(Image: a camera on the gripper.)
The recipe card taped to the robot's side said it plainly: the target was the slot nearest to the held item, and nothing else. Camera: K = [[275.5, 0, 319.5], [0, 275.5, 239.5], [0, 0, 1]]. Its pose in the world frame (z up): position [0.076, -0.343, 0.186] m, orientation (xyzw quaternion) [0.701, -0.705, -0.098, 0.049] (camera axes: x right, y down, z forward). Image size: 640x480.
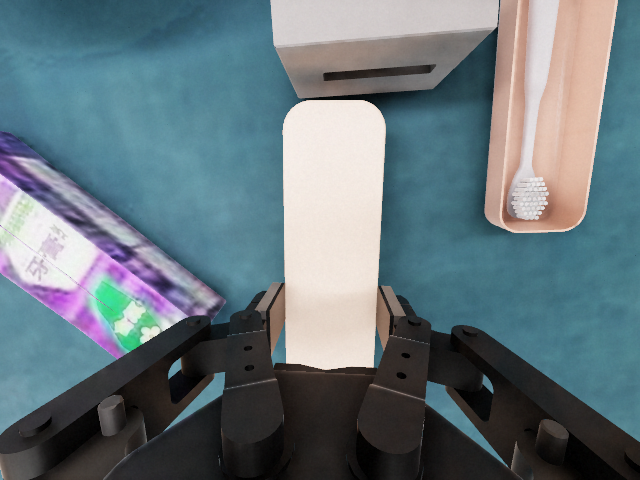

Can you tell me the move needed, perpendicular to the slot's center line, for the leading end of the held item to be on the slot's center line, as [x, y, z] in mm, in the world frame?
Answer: [0.8, -22.0, -6.8]
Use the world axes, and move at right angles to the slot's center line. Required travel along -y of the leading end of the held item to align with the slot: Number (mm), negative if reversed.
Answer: 22.0
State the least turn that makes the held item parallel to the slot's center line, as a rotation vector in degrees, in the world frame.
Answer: [0, -1, 3]
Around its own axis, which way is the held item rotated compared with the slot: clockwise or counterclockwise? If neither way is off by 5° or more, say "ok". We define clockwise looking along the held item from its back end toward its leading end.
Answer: ok
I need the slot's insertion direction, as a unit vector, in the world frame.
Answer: [1.00, 0.03, 0.00]
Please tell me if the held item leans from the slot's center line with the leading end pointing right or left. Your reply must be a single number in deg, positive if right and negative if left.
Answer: 3
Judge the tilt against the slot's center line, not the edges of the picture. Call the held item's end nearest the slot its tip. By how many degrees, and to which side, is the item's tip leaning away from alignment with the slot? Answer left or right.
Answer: 3 degrees, right
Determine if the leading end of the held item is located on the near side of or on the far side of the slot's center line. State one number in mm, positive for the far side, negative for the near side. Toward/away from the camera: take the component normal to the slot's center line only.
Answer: -8.2
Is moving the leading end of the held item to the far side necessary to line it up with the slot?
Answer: Yes
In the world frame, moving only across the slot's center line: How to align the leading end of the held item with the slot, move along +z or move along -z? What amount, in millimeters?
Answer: -z, 6.8 mm
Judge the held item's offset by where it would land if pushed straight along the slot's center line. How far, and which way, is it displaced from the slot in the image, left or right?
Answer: 21.5 mm left
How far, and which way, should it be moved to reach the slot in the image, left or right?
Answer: 21.5 mm right
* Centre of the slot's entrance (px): (377, 73)
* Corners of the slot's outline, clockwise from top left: (322, 72), (437, 63), (430, 73), (323, 81)
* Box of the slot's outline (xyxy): [322, 63, 437, 81]
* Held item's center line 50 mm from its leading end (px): (332, 204)
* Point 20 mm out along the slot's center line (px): (377, 116)
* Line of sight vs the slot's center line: 71°
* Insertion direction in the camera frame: [-0.05, -0.98, -0.20]
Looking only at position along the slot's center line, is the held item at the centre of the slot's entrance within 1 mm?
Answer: No
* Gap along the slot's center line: 13.4 mm
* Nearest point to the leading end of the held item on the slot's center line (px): (377, 102)
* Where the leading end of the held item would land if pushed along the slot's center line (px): (333, 71)
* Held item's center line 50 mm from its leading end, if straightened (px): (337, 204)
